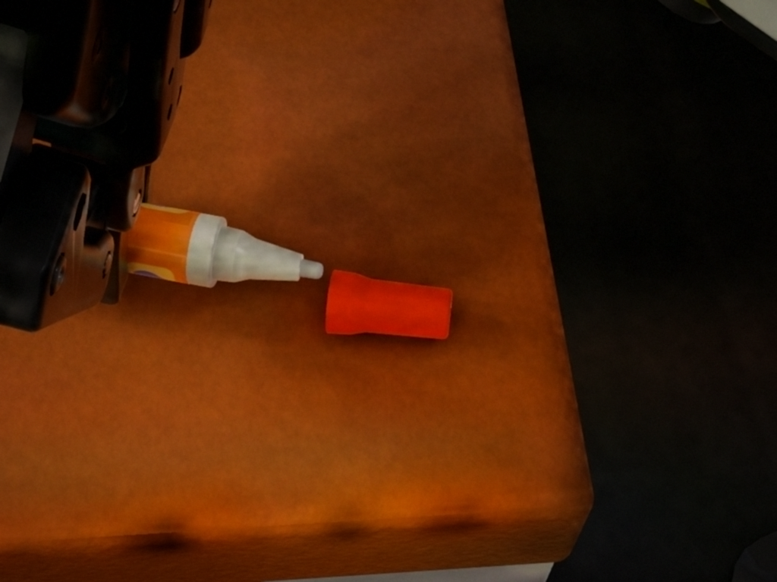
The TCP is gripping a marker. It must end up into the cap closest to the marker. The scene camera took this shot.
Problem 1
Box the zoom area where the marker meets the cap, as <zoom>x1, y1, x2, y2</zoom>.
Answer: <zoom>180, 140, 380, 340</zoom>
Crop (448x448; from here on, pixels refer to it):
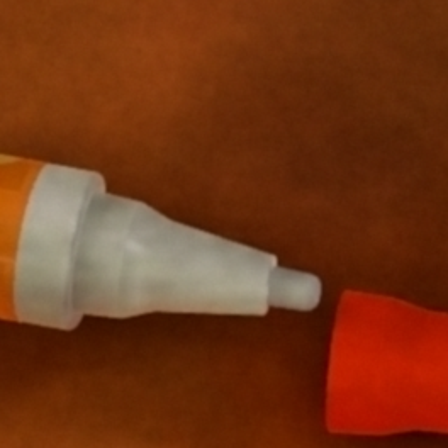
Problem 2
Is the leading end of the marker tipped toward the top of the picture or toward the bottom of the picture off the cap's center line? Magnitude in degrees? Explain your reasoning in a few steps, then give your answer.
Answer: Leading end at (319, 294)
30 mm back along its center line: (26, 240)
If it were straight, that would be at (25, 263)
The difference has a component of 21.9 px toward the top of the picture
At about 9.93 px/mm, that's 21.9 / 9.93 = 2.2 mm
Its rear end leans asin(2.2 / 30) = 4° that way, so its leading end points toward the bottom of the picture
Answer: 4° down
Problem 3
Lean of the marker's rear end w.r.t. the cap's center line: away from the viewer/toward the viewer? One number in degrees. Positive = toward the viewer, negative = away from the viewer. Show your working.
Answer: Leading end at (319, 294)
30 mm back along its center line: (26, 240)
If it were straight, that would be at (25, 263)
The difference has a component of 2.9 px toward the viewer
At about 2.37 px/mm, that's 2.9 / 2.37 = 1.2 mm
Its rear end leans asin(1.2 / 30) = 2° that way, so its leading end points away from the viewer
Answer: 2
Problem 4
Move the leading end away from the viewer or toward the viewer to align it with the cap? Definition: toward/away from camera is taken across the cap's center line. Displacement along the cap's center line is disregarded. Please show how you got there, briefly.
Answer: Leading end at (319, 294), cap at (337, 361)
Gap along the axis ≈ 1.7 mm
Pushed straight in, it lands at (336, 296)
Its miss has a component of 7.5 px toward the viewer
Scale that way ≈ 1.06 px/mm
Offset = 7.5 / 1.06 = 7.1 mm
Answer: Away
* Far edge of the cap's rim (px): (343, 361)
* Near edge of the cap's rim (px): (330, 361)
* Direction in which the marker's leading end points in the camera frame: [0.98, 0.18, -0.01]
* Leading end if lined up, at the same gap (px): (320, 359)
